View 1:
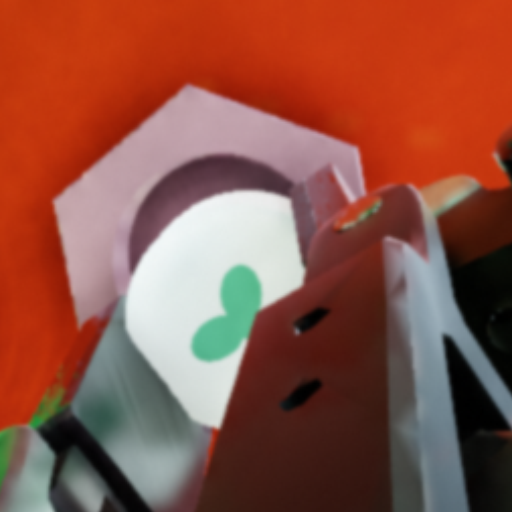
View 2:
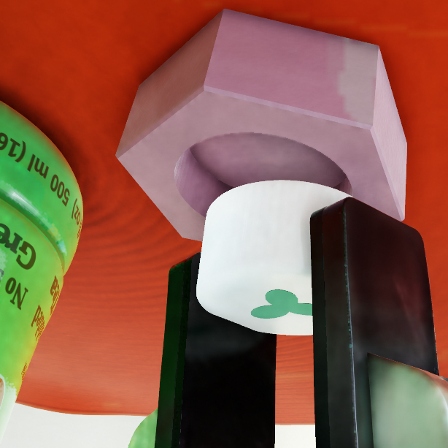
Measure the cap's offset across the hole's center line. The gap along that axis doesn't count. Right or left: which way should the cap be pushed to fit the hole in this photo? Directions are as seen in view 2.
It should be pushed to the left.

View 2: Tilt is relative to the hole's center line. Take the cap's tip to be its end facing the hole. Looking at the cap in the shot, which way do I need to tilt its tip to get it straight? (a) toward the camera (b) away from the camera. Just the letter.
b

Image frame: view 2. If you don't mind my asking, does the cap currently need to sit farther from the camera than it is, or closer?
closer

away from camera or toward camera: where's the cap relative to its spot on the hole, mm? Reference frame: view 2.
away from camera, 2.8 mm

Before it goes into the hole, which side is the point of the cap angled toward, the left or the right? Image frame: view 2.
It's angled toward the left.

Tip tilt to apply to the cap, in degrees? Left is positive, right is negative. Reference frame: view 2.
-4°

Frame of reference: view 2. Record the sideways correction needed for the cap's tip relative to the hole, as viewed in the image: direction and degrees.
Right, 4°
